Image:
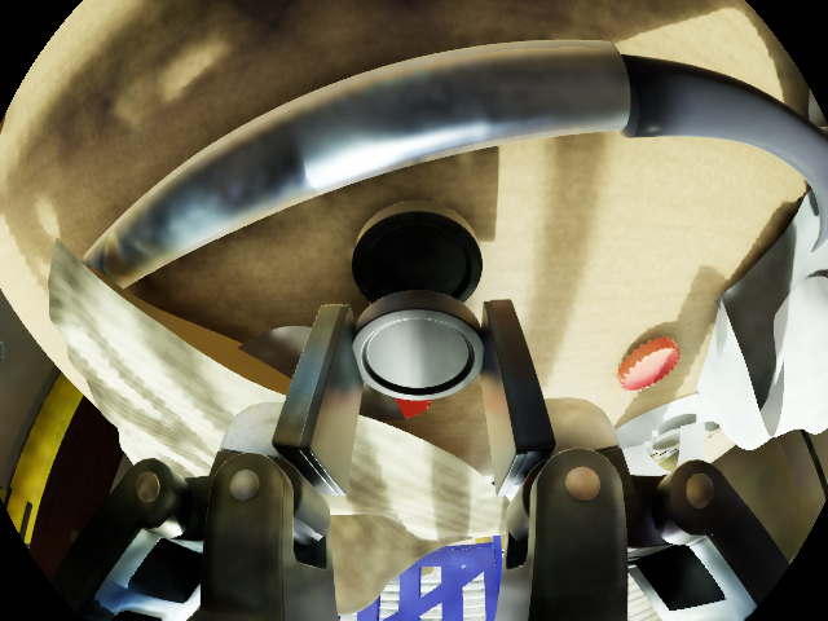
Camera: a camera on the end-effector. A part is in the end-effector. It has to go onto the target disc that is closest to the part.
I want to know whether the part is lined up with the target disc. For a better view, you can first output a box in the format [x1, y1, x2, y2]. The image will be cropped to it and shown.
[280, 160, 550, 430]
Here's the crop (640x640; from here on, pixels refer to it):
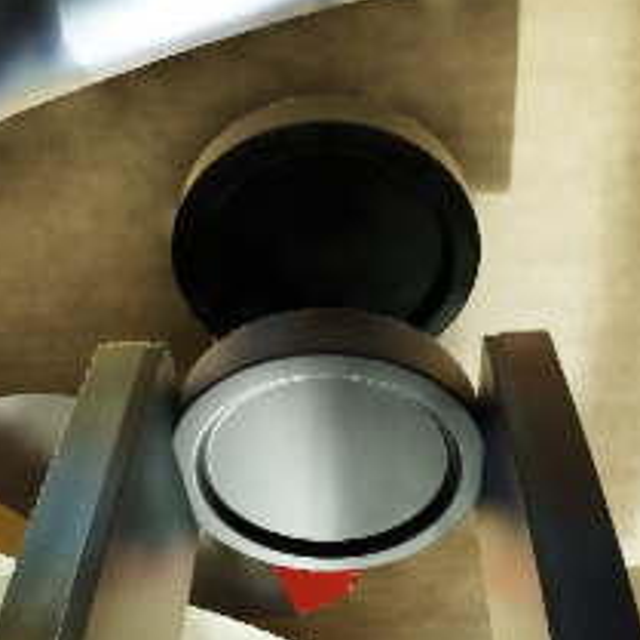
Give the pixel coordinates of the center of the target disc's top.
(326,266)
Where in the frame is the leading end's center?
(327,432)
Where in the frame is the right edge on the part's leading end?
(478,431)
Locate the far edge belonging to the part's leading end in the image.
(328,527)
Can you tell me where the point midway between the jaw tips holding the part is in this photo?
(326,408)
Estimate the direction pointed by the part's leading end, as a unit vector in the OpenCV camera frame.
[0.02, -0.62, 0.78]
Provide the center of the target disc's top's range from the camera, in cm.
7.6 cm
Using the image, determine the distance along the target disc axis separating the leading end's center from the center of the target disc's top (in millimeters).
9.8
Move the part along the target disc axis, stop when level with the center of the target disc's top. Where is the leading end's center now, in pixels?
(327,368)
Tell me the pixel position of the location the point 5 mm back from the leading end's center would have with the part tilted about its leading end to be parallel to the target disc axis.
(328,469)
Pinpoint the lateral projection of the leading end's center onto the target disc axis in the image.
(326,328)
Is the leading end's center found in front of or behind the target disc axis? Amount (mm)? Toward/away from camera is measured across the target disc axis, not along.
14.2 mm behind
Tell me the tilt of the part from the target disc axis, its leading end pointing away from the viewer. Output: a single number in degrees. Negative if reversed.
4
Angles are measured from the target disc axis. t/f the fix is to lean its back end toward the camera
false
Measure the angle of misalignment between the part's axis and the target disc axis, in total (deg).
4
